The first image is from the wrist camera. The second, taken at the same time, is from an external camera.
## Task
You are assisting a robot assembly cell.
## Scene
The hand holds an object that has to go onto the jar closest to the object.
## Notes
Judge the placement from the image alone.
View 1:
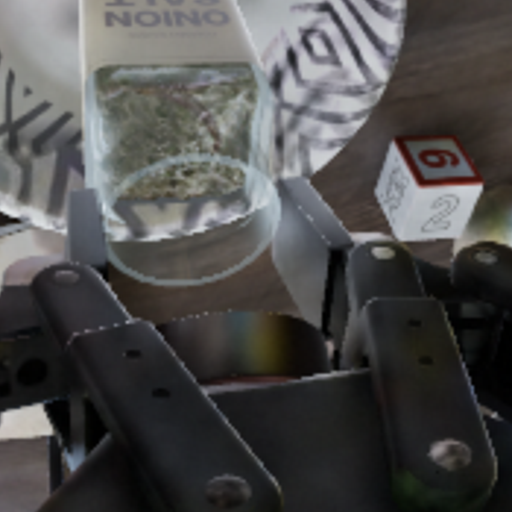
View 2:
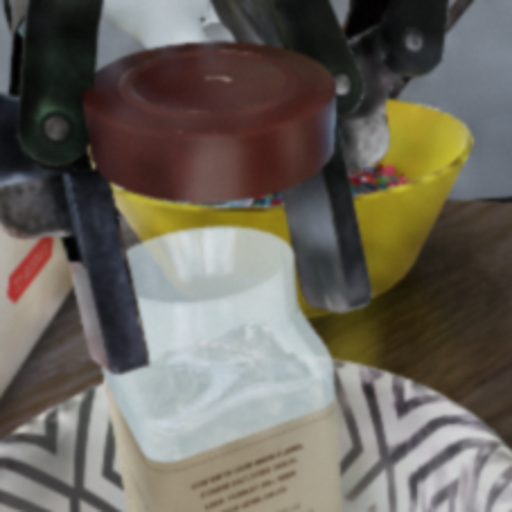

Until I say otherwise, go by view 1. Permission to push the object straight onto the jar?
Not yet. Swing the object's tail end 3 deg to the right and 9 deg toward the viewer, pivoting on its leading end. Move the object 11 mm toward the viewer. Then slide it straight on.
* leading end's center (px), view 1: (213, 365)
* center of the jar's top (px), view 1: (189, 225)
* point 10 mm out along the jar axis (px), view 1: (196, 261)
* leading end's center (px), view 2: (214, 144)
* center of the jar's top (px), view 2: (201, 262)
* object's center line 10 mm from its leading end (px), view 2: (211, 93)
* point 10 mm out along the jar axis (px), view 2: (195, 218)
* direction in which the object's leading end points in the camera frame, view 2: [-0.01, 0.86, 0.51]
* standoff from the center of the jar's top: 28 mm
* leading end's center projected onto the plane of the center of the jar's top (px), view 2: (229, 279)
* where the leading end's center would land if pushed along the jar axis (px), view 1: (194, 260)
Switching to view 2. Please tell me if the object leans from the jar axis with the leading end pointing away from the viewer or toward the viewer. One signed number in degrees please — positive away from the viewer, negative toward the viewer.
+9
